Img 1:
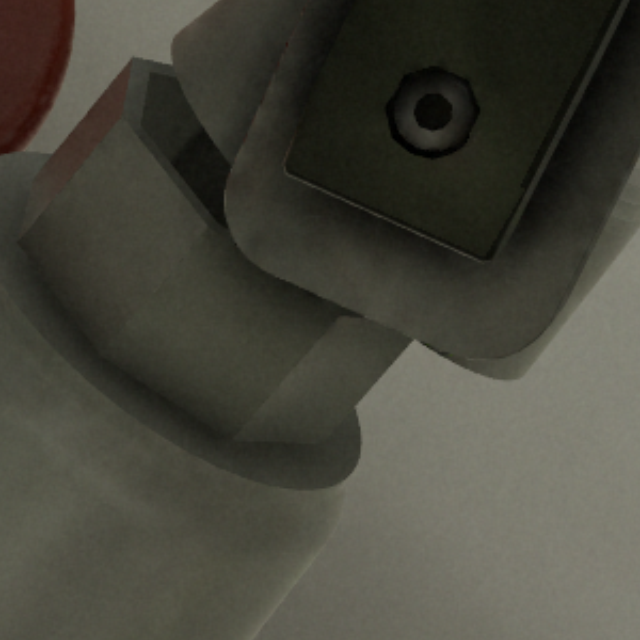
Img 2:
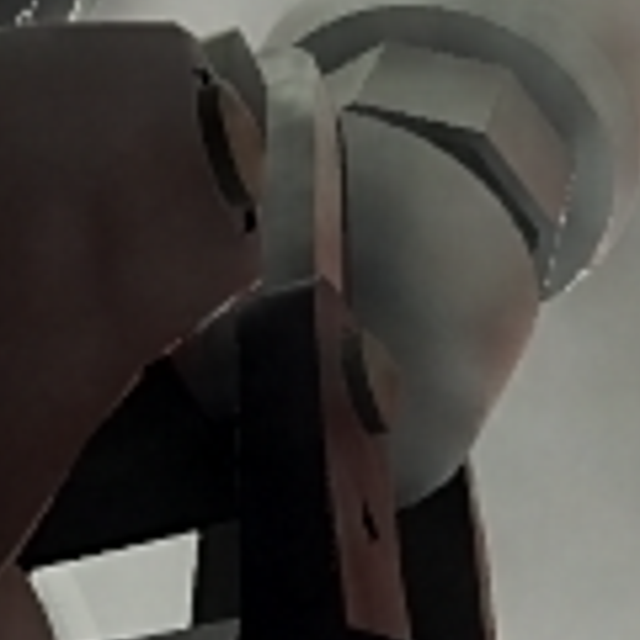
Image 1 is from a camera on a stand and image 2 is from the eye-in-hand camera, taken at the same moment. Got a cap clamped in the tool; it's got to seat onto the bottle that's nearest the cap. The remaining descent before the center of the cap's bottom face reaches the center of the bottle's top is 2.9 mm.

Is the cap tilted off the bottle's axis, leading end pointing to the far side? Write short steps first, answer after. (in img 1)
If it were straight, the cap would be seen about 71° from end-on
It's seen about 75° from end-on
Its tail end leans 75 - 71 = 4° to the far side, so its leading end points to the near side
Answer: no
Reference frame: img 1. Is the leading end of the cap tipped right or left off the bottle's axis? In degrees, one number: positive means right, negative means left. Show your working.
Leading end at (355, 201)
10 mm back along its center line: (459, 96)
If it were straight, that would be at (449, 91)
The difference has a component of 10.8 px right
At about 15.26 px/mm, that's 10.8 / 15.26 = 0.7 mm
Its tail end leans asin(0.7 / 10) = 4° that way, so its leading end points left
Answer: -4
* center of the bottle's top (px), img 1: (278, 190)
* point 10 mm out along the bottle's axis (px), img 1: (371, 80)
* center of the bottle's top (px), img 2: (395, 246)
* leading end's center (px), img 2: (336, 275)
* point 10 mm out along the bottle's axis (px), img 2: (365, 315)
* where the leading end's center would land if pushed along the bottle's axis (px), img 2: (345, 256)
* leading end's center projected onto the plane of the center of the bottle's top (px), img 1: (328, 232)
